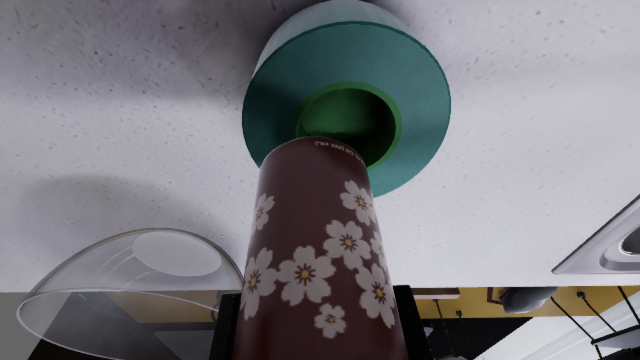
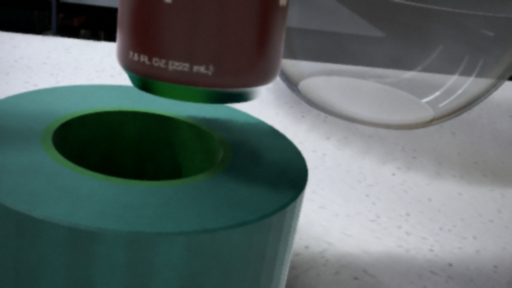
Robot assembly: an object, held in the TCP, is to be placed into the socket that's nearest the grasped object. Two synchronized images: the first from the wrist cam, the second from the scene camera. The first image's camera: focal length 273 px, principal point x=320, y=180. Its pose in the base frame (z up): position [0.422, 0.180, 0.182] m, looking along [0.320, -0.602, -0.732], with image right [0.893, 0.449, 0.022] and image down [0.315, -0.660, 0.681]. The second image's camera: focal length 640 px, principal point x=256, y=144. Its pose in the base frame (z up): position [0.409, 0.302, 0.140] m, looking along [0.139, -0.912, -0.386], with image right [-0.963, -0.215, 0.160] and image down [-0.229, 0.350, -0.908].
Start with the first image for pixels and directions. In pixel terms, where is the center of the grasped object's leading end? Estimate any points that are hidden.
x=313, y=167
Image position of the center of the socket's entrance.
x=345, y=135
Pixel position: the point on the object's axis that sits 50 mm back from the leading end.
x=316, y=250
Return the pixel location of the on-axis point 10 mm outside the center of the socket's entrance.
x=347, y=145
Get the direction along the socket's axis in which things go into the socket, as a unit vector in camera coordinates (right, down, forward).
[-0.02, -0.68, 0.73]
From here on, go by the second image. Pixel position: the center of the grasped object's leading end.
x=196, y=87
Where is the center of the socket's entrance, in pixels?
x=139, y=141
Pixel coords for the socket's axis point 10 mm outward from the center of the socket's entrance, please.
x=142, y=115
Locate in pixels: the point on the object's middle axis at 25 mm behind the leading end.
x=203, y=16
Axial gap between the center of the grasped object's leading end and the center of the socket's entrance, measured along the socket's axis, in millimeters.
18.6 mm
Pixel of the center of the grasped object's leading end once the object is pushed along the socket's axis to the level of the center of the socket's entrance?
x=190, y=135
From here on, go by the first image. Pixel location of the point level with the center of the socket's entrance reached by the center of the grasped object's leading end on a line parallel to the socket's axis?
x=312, y=147
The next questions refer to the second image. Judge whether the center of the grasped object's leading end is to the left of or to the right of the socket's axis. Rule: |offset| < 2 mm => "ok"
right
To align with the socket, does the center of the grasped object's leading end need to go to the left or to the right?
left
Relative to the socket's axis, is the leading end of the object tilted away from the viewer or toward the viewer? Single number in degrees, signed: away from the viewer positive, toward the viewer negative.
-5
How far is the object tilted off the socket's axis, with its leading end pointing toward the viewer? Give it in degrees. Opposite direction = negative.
+5
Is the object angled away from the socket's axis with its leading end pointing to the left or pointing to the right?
right
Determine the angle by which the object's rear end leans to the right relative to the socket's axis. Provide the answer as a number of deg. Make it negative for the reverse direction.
-2
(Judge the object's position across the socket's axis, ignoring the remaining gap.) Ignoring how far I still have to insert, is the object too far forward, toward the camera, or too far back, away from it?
It's too far back.
